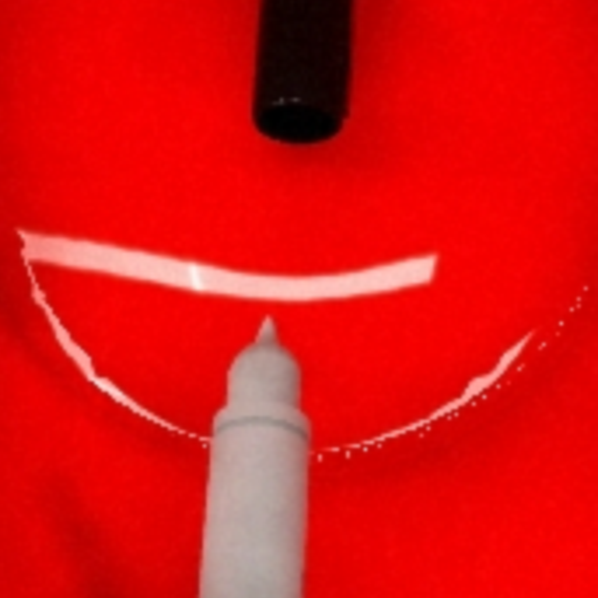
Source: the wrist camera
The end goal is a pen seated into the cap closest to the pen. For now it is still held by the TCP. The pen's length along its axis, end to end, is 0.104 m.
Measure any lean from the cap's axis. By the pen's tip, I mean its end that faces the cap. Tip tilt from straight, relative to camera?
11° away from the camera.
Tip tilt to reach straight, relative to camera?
11° toward the camera.
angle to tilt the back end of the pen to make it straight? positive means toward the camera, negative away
-11°
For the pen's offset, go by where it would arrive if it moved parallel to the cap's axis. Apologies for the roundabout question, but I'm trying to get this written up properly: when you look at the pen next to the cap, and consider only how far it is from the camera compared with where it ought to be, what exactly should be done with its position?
Move it farther from the camera
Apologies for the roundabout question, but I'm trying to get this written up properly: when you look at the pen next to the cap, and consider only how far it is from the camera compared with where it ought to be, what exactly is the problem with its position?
It's too close to the camera
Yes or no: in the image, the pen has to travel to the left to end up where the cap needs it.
No
